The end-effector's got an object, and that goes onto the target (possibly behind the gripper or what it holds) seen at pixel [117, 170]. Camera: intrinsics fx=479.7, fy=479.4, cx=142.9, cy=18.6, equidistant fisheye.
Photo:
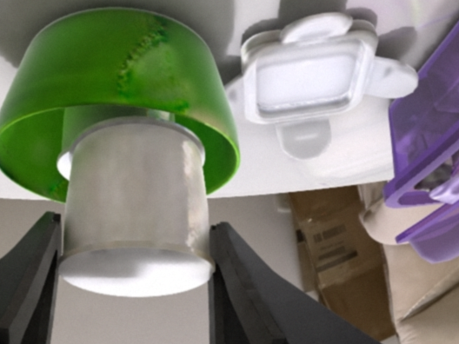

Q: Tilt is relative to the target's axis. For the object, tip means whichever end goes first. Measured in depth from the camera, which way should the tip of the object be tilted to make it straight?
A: Toward the camera
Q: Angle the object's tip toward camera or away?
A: toward
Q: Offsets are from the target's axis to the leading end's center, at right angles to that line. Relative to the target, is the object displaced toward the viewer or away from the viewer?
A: Toward the viewer
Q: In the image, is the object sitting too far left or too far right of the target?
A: Right
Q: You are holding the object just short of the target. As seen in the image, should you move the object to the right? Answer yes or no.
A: No
